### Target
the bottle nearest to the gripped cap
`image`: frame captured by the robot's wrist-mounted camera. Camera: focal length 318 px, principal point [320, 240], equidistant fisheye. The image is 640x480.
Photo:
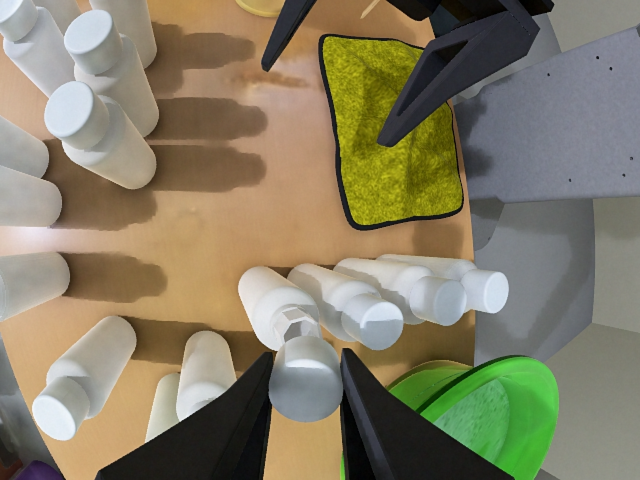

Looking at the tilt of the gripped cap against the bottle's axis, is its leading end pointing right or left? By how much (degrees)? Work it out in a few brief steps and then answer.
Leading end at [307, 364]
20 mm back along its center line: [305, 389]
If it were straight, that would be at [324, 387]
The difference has a component of 18.1 px left
At about 2.91 px/mm, that's 18.1 / 2.91 = 6.2 mm
Its tail end leans asin(6.2 / 20) = 18° that way, so its leading end points right
Final answer: right, 18 deg
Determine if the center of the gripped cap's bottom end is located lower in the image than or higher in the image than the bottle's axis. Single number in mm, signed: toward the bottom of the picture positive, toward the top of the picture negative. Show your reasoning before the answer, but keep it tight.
Leading end at [307, 364], bottle at [302, 337]
Gap along the axis ≈ 19.4 mm
Pushed straight on, it lands at [294, 347]
Its miss has a component of 9.5 px toward the bottom of the picture
Scale that way ≈ 2.08 px/mm
Offset = 9.5 / 2.08 = 4.6 mm
Final answer: 4.6
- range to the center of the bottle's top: 14.3 cm
